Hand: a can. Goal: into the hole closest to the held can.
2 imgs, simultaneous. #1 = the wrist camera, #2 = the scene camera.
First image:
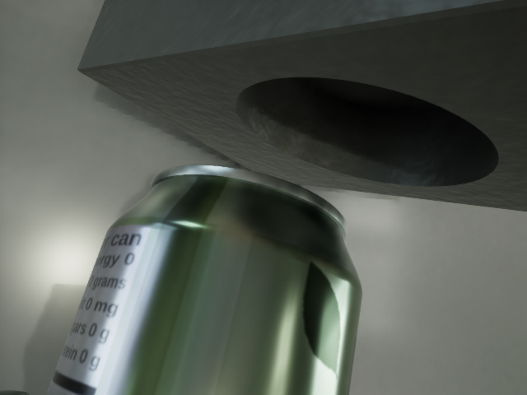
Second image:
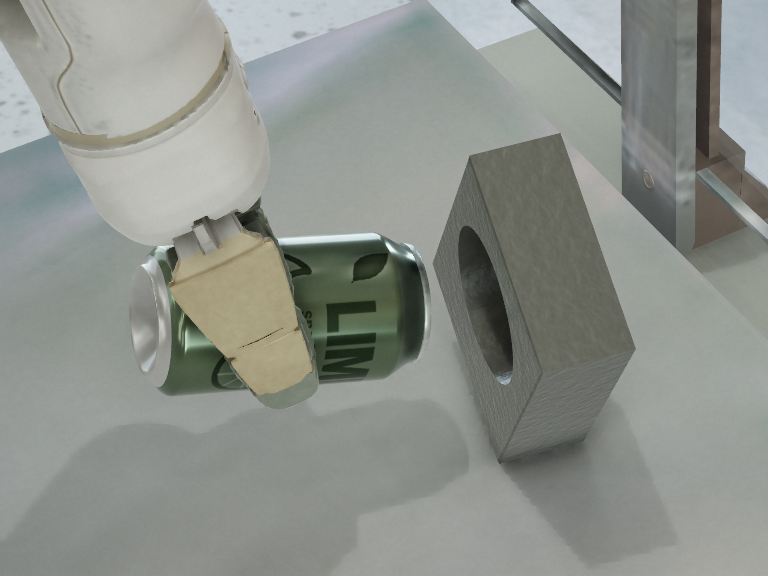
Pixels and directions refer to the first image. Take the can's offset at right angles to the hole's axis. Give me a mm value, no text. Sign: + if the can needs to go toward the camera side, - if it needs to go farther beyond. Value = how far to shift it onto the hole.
-1.1
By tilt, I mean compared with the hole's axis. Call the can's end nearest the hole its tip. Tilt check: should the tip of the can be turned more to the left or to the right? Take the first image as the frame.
right
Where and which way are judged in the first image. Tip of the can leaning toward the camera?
No
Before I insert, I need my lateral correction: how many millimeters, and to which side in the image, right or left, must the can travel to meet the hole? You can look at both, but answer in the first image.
23.2 mm, right
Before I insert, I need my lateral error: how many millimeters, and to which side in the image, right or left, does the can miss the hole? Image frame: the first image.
23.2 mm, left
